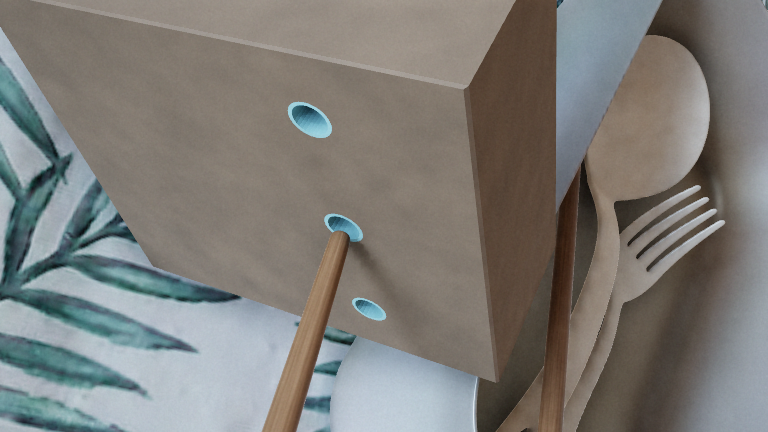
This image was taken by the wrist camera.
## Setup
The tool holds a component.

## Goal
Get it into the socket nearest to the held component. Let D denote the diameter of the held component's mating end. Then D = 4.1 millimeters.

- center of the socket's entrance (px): [343, 227]
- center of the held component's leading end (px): [341, 234]
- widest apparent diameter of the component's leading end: 21 px
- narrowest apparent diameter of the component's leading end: 13 px
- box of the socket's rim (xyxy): [327, 216, 359, 239]
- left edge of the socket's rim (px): [328, 218]
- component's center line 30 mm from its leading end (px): [293, 385]
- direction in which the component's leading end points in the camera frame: [0.21, -0.75, 0.62]
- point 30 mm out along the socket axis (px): [258, 372]
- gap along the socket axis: 1 mm
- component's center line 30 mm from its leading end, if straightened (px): [256, 380]
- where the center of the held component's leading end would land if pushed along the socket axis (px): [344, 229]

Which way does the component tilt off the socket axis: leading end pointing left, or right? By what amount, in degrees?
left, 10°

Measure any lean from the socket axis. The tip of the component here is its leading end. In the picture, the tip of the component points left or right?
left

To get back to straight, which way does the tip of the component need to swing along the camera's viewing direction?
Toward the camera

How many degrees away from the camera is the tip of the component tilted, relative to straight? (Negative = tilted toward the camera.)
9°

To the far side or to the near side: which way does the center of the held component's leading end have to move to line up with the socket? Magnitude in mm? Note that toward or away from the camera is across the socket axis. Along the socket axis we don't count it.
0 mm

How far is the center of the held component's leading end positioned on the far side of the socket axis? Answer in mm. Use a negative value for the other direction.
0
